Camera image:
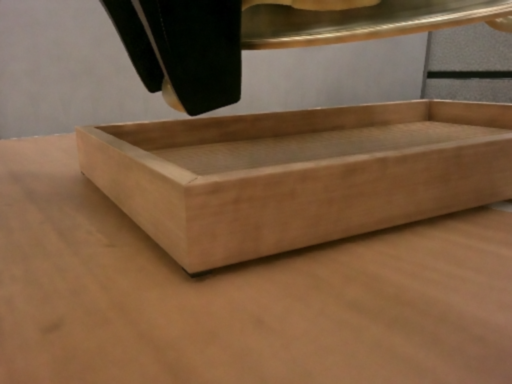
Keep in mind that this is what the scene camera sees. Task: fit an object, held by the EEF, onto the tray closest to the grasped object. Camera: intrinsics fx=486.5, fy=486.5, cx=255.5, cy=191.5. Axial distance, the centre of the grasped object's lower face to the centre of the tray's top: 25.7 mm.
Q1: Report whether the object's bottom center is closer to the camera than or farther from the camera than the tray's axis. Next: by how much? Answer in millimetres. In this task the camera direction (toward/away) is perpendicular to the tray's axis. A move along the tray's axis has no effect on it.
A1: Can't tell exactly from this view: somewhere between 9.0 mm closer and 11.0 mm farther. I'd look again from closer, or from another side.
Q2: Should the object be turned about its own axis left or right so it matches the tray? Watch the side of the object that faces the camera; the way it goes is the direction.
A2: Right
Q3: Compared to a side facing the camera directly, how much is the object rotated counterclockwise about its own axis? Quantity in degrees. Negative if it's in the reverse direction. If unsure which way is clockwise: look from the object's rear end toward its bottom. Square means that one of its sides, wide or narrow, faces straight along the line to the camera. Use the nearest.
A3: +34
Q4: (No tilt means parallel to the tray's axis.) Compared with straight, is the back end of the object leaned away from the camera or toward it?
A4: Toward the camera
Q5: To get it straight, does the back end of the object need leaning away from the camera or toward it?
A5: Away from the camera
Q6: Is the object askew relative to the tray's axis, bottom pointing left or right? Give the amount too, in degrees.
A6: 5° right
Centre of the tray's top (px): (368, 119)
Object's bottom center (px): (371, 67)
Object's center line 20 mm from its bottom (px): (368, 25)
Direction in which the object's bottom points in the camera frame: [0.14, 0.91, 0.39]
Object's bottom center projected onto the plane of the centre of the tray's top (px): (369, 119)
